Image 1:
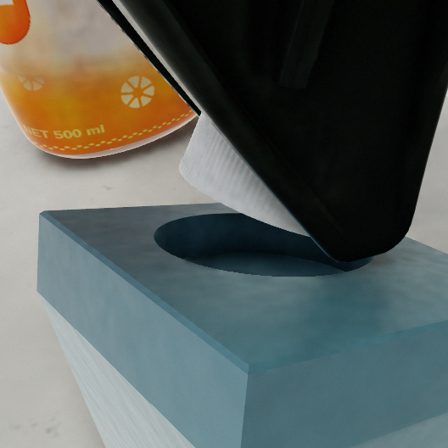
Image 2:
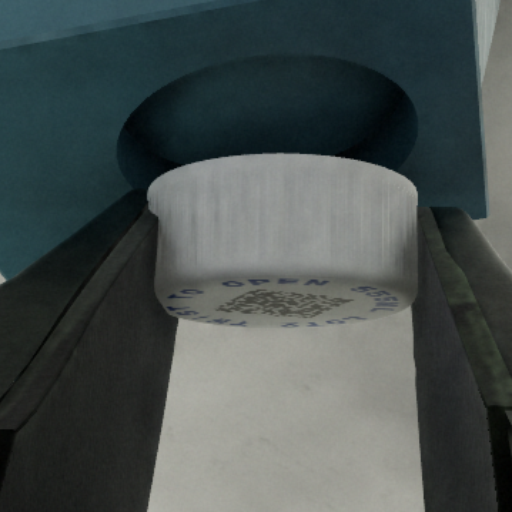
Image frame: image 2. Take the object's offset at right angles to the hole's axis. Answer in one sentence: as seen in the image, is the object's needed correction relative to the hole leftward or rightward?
Its needed correction is leftward.
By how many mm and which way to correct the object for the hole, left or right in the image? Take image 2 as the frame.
0.8 mm left
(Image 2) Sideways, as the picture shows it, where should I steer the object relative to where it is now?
Further left
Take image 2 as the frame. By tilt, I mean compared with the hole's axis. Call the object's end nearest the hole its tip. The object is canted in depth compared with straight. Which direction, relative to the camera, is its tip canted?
Toward the camera
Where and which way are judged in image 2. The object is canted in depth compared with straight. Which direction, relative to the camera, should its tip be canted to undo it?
Away from the camera
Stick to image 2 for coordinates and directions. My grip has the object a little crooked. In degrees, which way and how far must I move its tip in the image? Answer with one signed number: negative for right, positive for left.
7°
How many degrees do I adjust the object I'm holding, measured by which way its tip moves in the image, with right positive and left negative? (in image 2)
-7°
